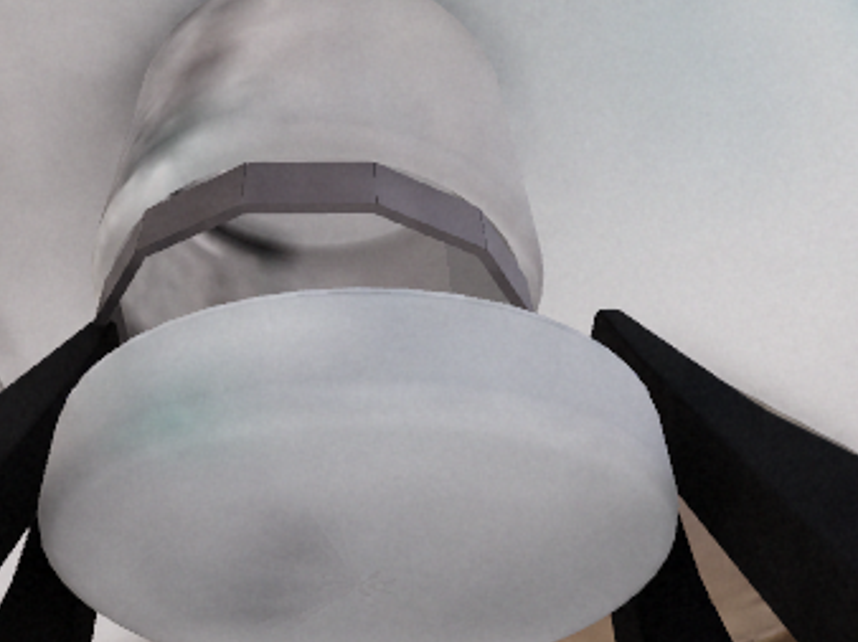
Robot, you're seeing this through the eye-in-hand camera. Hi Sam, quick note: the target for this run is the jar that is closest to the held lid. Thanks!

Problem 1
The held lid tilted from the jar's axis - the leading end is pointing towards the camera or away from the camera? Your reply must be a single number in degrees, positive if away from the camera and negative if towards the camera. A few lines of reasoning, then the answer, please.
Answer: Leading end at (358, 489)
10 mm back along its center line: (358, 576)
If it were straight, that would be at (359, 575)
The difference has a component of 0.4 px away from the camera
At about 4.48 px/mm, that's 0.4 / 4.48 = 0.1 mm
Its rear end leans asin(0.1 / 10) = 1° that way, so its leading end points towards the camera
So: -1

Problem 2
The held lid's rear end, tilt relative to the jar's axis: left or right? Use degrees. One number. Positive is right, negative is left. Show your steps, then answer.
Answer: Leading end at (358, 489)
10 mm back along its center line: (358, 576)
If it were straight, that would be at (359, 575)
The difference has a component of 0.6 px left
At about 10.71 px/mm, that's 0.6 / 10.71 = 0.1 mm
Its rear end leans asin(0.1 / 10) = 1° that way, so its leading end points right
So: -1

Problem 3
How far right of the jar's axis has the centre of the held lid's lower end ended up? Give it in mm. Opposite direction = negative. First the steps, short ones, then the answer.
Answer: Leading end at (358, 489), jar at (314, 364)
Gap along the axis ≈ 22.9 mm
Pushed straight on, it lands at (355, 324)
Its miss has a component of 40.8 px right
Scale that way ≈ 8.37 px/mm
Offset = 40.8 / 8.37 = 4.9 mm
So: 4.9

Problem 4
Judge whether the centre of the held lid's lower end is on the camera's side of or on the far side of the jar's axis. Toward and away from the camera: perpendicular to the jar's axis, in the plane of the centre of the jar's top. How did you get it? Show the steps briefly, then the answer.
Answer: Leading end at (358, 489), jar at (314, 364)
Gap along the axis ≈ 22.9 mm
Pushed straight on, it lands at (355, 324)
Its miss has a component of 40.1 px towards the camera
Scale that way ≈ 5.33 px/mm
Offset = 40.1 / 5.33 = 7.5 mm
So: Camera's side

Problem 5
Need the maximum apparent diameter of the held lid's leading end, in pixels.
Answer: 602

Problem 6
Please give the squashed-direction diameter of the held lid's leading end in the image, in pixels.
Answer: 318

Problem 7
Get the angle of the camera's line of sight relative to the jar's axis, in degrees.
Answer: 51

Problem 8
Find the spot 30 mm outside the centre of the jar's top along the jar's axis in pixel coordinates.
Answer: (308, 582)
